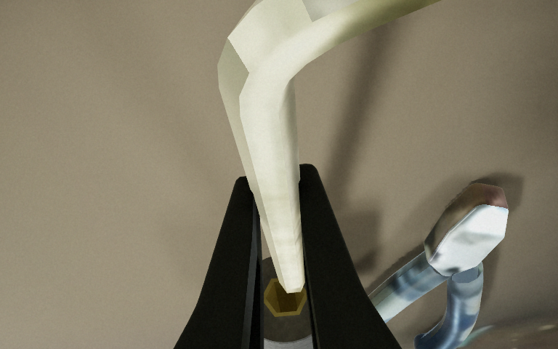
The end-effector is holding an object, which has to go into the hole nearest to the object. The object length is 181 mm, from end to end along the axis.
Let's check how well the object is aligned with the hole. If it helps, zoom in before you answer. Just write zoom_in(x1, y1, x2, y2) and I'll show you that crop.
zoom_in(220, 209, 360, 349)
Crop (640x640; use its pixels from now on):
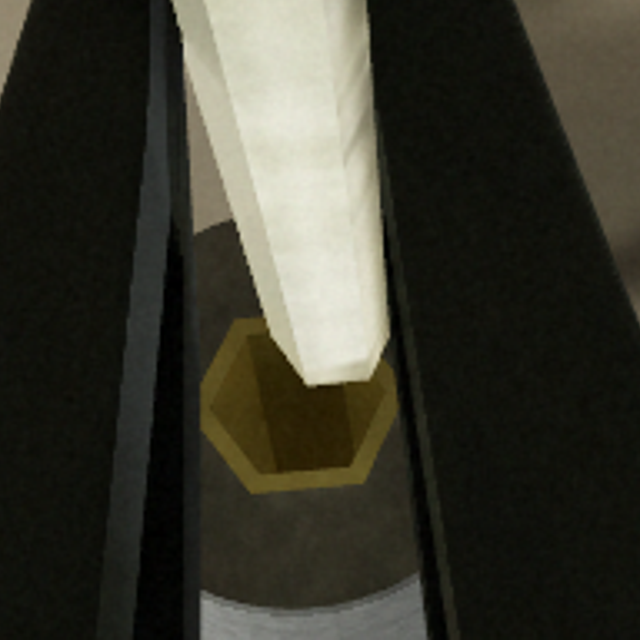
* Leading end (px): [333, 328]
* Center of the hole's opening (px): [297, 399]
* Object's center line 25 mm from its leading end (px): [323, 269]
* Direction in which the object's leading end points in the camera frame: [0.05, 0.32, 0.95]
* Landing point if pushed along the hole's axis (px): [339, 367]
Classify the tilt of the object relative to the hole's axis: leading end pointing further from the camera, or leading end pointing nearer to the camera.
Further
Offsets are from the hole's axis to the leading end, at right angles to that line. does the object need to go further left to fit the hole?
yes
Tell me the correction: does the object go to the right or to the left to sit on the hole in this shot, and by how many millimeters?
To the left, 4 millimeters
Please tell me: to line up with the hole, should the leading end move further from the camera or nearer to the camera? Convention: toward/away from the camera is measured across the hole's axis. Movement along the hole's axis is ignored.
Nearer
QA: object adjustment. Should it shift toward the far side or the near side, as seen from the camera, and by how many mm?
Near side, 2 mm
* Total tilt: 15.5 degrees
